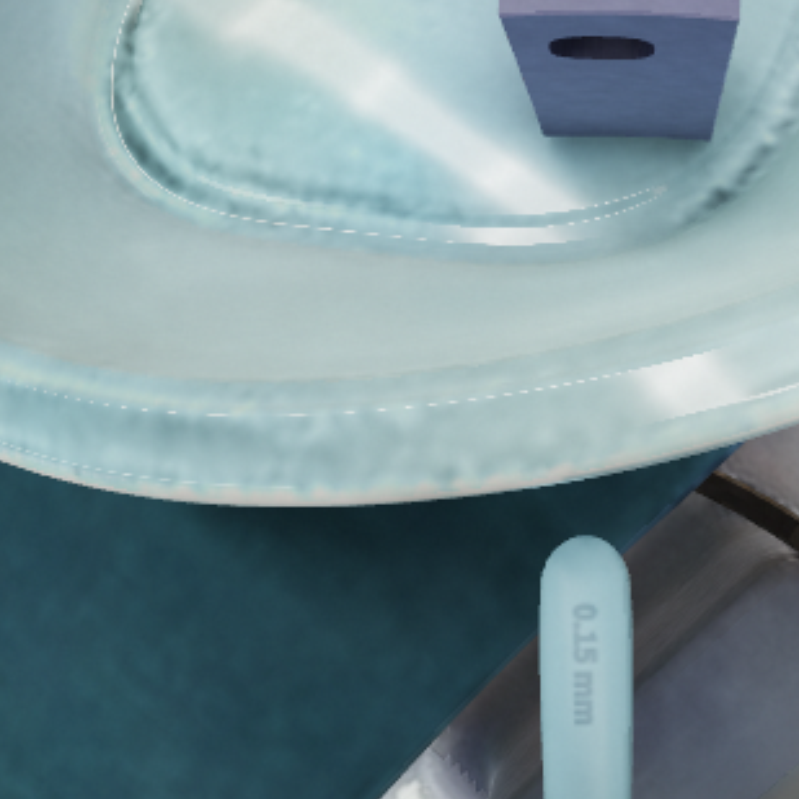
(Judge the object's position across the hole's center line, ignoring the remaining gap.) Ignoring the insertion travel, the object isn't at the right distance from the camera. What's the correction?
Bring it closer to the camera.
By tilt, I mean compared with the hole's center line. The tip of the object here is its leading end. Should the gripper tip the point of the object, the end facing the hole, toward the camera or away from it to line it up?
Toward the camera
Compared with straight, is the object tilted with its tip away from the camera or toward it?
It's tilted with its tip away from the camera.
